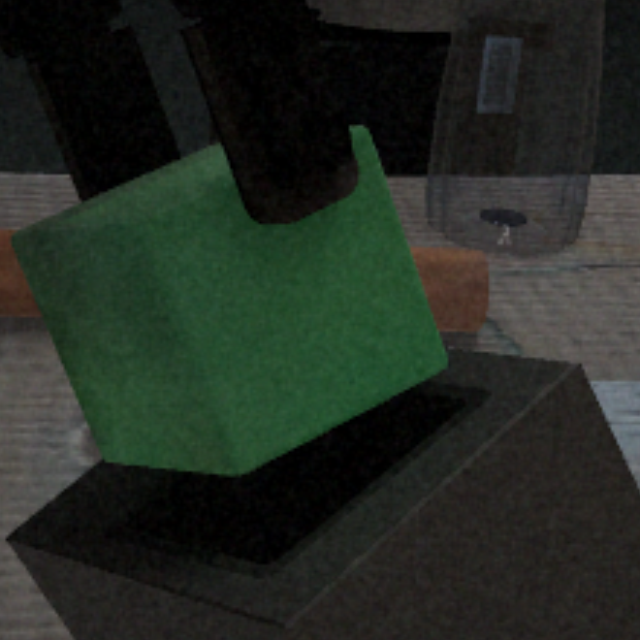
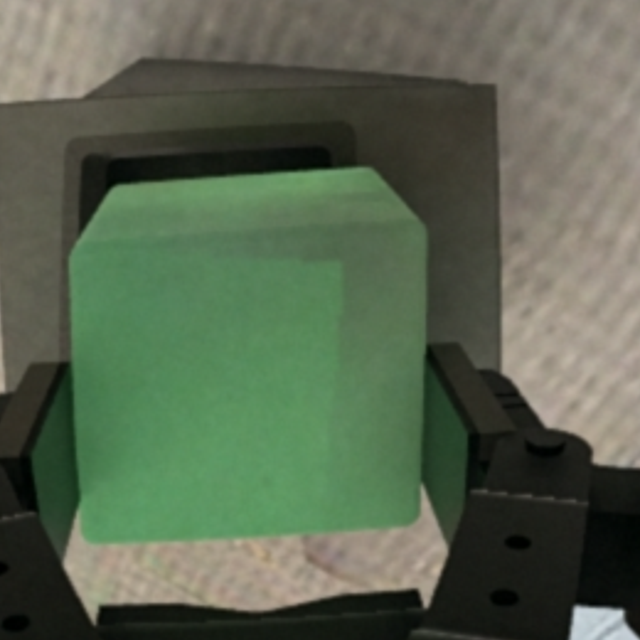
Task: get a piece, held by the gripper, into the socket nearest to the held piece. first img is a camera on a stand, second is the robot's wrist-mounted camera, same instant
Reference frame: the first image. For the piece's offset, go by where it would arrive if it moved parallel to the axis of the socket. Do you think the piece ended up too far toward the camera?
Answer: No
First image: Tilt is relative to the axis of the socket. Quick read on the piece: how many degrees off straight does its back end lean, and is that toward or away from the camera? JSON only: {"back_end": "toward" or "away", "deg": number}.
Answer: {"back_end": "away", "deg": 8}
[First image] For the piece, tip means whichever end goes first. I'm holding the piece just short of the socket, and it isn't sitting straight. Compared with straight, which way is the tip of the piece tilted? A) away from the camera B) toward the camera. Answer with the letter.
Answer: B
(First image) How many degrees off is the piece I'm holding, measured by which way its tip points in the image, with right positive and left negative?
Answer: -9°
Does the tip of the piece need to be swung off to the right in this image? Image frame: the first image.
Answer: Yes.
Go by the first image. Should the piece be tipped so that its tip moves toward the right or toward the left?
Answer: Its tip should move toward the right.
